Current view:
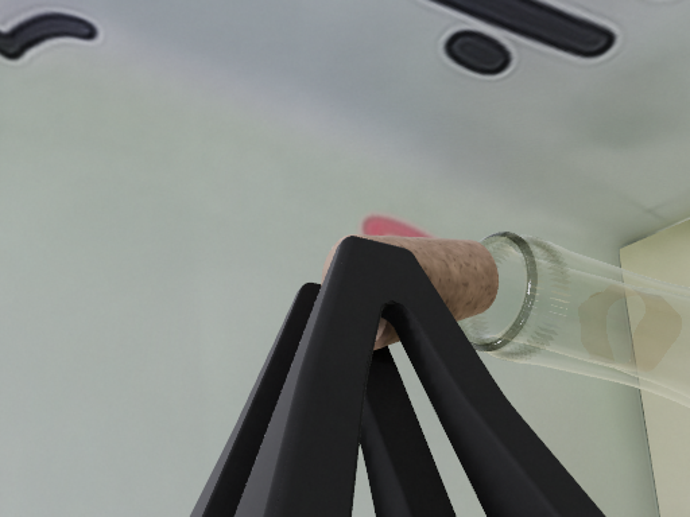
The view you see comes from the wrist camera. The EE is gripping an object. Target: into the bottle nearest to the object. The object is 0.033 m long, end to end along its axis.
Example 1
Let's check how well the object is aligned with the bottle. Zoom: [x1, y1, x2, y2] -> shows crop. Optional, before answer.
[390, 150, 600, 360]
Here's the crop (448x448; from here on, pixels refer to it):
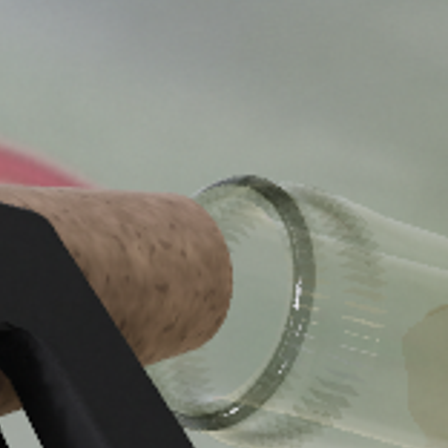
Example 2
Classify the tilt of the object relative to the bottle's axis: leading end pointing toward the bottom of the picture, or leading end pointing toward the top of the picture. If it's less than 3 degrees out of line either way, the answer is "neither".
up
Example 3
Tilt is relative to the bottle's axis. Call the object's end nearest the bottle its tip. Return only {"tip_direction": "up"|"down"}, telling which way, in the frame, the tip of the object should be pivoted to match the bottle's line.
{"tip_direction": "down"}
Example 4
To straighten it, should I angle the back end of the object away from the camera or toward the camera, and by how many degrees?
Away from the camera, 12 degrees
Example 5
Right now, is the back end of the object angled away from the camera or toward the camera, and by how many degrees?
Toward the camera, 12 degrees
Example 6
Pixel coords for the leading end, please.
[175, 271]
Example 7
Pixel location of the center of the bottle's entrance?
[209, 298]
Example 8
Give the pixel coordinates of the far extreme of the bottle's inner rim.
[148, 281]
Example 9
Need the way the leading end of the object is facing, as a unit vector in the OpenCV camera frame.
[0.80, -0.08, 0.60]
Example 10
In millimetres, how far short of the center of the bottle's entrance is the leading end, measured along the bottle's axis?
5.1 mm
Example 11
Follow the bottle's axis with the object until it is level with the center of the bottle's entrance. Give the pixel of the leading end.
[212, 282]
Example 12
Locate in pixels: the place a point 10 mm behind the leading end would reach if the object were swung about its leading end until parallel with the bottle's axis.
[98, 250]
